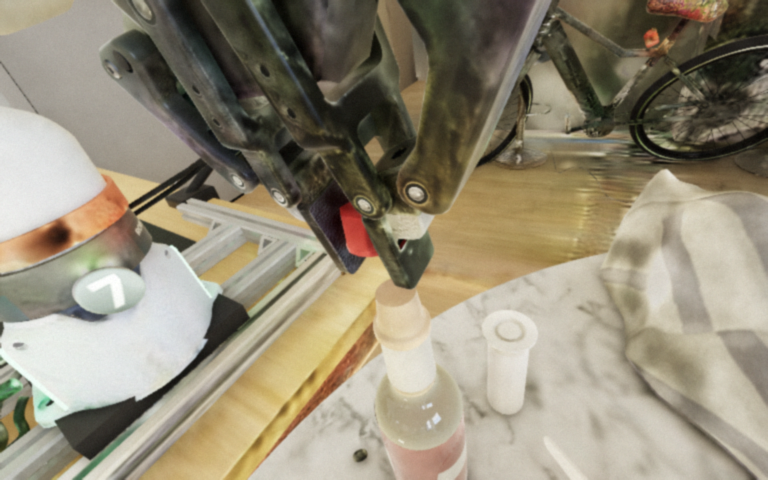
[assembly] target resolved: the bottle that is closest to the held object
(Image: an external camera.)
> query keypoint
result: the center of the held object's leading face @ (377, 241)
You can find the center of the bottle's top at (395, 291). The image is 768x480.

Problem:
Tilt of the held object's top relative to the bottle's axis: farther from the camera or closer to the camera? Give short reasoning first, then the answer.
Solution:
If it were straight, the held object would be seen about 55° from end-on
It's seen about 65° from end-on
Its top leans 65 - 55 = 10° farther from the camera, so its lower end points closer to the camera
Answer: Farther

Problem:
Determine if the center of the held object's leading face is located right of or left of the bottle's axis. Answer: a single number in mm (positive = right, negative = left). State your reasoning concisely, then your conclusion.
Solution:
Lower end at (377, 241), bottle at (395, 291)
Gap along the axis ≈ 26.3 mm
Pushed straight on, it lands at (388, 291)
Its miss has a component of 6.6 px left
Scale that way ≈ 2.36 px/mm
Offset = 6.6 / 2.36 = 2.8 mm
Answer: -2.8
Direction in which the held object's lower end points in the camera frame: [0.15, 0.89, 0.43]
